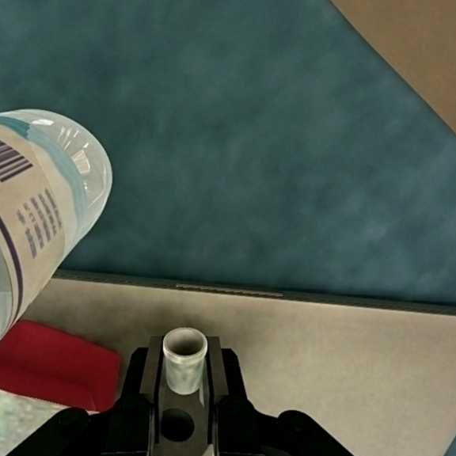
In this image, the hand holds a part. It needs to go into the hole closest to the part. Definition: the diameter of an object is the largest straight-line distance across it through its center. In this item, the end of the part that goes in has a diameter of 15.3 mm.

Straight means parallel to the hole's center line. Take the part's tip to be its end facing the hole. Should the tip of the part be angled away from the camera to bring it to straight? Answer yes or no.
no

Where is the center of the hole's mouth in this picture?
[175, 424]

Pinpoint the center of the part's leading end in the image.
[184, 381]

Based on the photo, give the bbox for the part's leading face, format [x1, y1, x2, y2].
[167, 368, 201, 396]

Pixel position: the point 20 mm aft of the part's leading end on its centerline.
[185, 345]

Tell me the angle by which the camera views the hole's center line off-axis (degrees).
39 degrees

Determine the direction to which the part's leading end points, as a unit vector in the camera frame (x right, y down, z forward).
[-0.02, 0.89, 0.45]

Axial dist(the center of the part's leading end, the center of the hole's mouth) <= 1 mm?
no

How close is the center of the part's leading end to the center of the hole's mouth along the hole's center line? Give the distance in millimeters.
25.2 mm

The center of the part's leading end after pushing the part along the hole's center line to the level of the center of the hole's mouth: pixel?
[175, 423]

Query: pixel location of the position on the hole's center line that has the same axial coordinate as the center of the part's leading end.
[185, 382]
